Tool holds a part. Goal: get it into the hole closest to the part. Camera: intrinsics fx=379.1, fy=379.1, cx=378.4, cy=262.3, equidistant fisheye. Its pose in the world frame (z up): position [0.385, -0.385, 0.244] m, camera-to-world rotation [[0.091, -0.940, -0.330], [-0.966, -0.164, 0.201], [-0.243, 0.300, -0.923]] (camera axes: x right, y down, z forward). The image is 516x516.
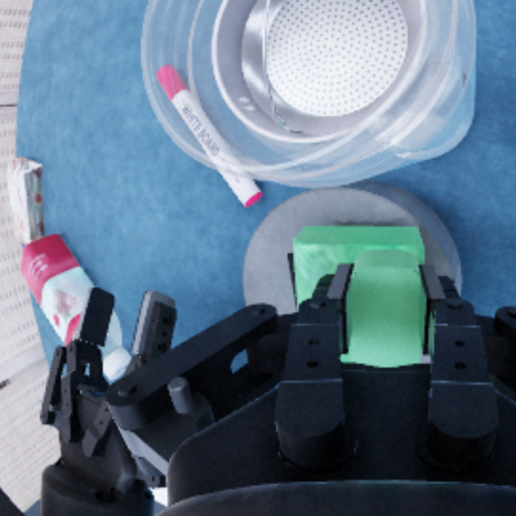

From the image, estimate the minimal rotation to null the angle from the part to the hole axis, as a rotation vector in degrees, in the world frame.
[-13, -1, 0]
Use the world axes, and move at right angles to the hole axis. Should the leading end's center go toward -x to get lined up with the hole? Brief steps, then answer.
Move to the right ≈ -17.1 mm, along [0.09, -1.00, 0.00]
Move toward the bottom of the picture ≈ 19.7 mm, along [-1.00, -0.09, 0.00]
x: -17.1 × 0.09 + 19.7 × -1.0 = -21.2 mm
So: yes
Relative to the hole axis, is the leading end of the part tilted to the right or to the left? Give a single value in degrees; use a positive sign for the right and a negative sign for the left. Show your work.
Leading end at (361, 283)
50 mm back along its center line: (353, 326)
If it were straight, that would be at (328, 324)
The difference has a component of 24.7 px to the right
At about 2.23 px/mm, that's 24.7 / 2.23 = 11.1 mm
Its tail end leans asin(11.1 / 50) = 13° that way, so its leading end points to the left
So: -13
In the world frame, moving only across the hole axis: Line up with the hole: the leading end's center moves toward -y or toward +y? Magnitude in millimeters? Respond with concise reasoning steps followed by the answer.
Move to the right ≈ -17.1 mm, along [0.09, -1.00, 0.00]
Move toward the bottom of the picture ≈ 19.7 mm, along [-1.00, -0.09, 0.00]
y: -17.1 × -1.0 + 19.7 × -0.09 = 15.3 mm
So: 15.3 mm +y
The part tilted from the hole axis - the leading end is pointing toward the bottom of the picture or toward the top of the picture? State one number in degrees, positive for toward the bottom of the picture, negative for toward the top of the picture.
0
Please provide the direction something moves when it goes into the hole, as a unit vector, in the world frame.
[0.00, 0.00, -1.00]
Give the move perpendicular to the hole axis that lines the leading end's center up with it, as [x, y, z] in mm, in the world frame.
[-21.2, 15.2, 0.0]
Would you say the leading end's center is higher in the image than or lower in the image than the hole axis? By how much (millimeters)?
19.7 mm higher
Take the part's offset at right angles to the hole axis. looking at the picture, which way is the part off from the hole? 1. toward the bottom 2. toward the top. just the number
2
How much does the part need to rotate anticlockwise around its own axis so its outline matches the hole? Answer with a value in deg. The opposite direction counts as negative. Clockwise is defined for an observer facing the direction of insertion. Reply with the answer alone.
6
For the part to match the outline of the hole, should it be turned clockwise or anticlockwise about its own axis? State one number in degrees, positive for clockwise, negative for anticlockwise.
-6
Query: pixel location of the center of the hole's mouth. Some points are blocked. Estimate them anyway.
(340, 304)
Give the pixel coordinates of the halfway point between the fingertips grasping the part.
(385, 291)
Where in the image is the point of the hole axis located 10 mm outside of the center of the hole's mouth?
(334, 311)
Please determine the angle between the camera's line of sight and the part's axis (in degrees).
22
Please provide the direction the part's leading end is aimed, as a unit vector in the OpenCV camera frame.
[0.02, -0.31, 0.95]
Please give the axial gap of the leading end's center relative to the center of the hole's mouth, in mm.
12.0
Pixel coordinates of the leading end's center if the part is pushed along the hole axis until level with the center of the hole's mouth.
(367, 276)
